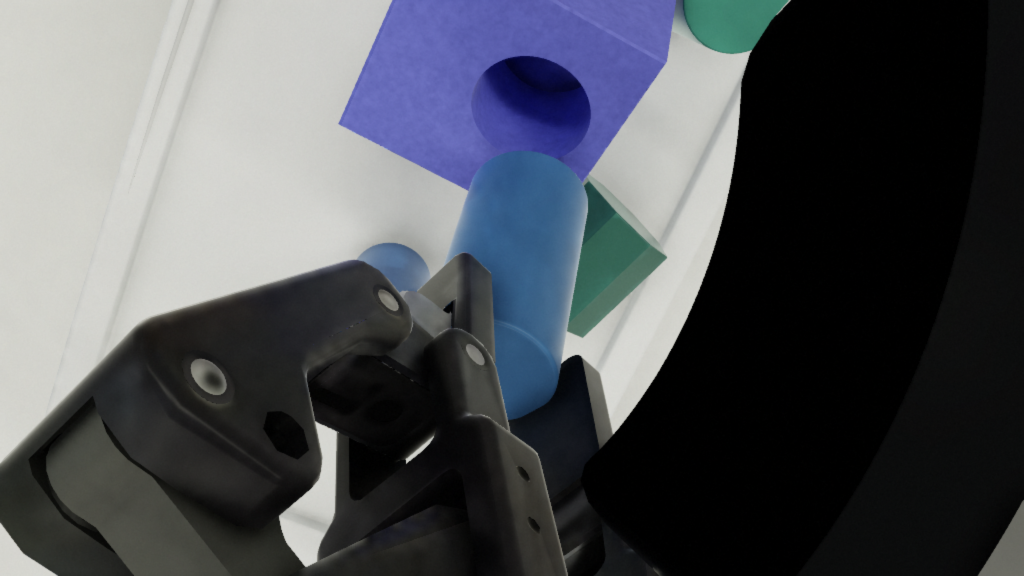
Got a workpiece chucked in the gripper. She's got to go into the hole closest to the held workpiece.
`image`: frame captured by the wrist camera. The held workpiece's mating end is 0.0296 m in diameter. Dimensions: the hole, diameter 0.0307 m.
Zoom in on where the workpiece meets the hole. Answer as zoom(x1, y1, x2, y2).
zoom(300, 0, 800, 500)
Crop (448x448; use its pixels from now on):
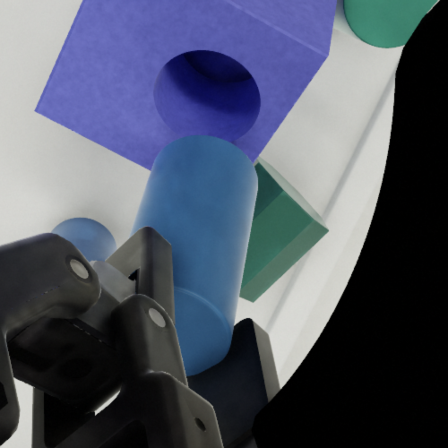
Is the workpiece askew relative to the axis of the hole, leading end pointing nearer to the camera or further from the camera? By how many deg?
1 deg further
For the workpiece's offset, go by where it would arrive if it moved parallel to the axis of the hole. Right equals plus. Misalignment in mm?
6.2 mm
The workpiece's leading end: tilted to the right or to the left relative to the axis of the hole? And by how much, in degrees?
1 deg left
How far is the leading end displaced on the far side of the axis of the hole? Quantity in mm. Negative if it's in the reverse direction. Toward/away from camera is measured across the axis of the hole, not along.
11.5
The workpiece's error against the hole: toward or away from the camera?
Away
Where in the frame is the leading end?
(204, 179)
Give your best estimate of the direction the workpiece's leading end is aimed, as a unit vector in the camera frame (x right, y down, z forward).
[0.16, -0.65, 0.74]
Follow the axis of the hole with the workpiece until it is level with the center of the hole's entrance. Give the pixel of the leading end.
(217, 138)
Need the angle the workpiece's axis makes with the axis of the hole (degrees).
2
